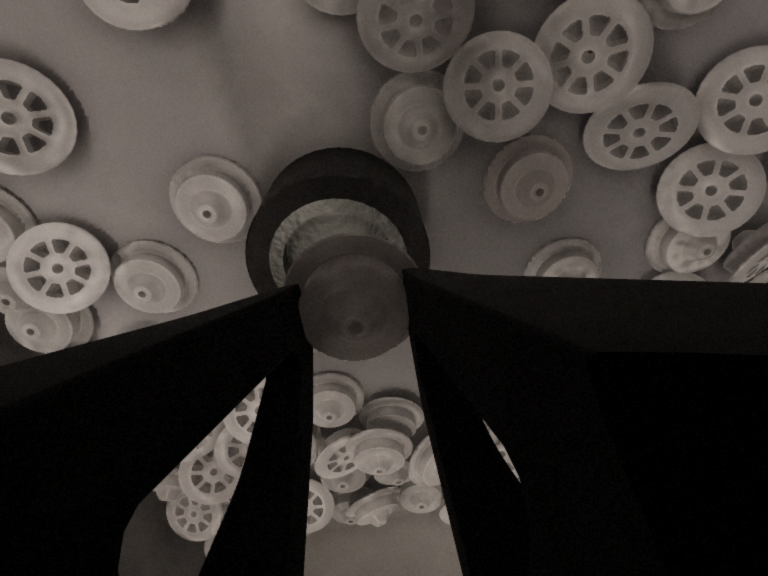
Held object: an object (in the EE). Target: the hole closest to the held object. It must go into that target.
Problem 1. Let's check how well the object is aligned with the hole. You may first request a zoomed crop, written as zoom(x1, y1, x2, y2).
zoom(140, 30, 560, 450)
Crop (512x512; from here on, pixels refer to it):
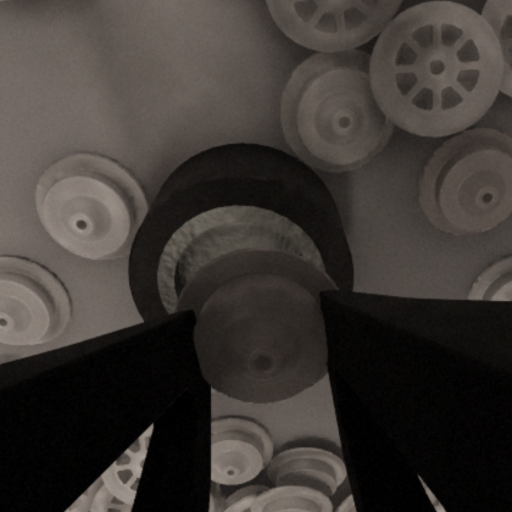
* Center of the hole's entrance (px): [242, 285]
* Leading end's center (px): [261, 326]
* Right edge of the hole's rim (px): [309, 289]
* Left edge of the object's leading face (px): [173, 321]
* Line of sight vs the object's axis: 28°
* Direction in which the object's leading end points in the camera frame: [-0.07, -0.45, 0.89]
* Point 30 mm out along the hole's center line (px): [235, 365]
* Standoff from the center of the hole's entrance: 33.9 mm
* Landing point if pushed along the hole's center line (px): [263, 241]
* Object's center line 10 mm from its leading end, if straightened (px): [260, 362]

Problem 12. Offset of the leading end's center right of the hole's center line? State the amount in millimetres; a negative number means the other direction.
4.1

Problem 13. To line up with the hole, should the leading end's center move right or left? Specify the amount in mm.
Left, 4.1 mm

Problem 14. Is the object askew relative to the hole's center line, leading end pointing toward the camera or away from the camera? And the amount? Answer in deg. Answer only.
Away, 5°

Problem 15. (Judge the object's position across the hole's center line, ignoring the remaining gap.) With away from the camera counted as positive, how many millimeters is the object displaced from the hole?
-11.3 mm

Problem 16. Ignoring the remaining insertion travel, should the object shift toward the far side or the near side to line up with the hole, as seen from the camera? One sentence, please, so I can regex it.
It should shift toward the far side.

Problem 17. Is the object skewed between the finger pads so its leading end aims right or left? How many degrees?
0°
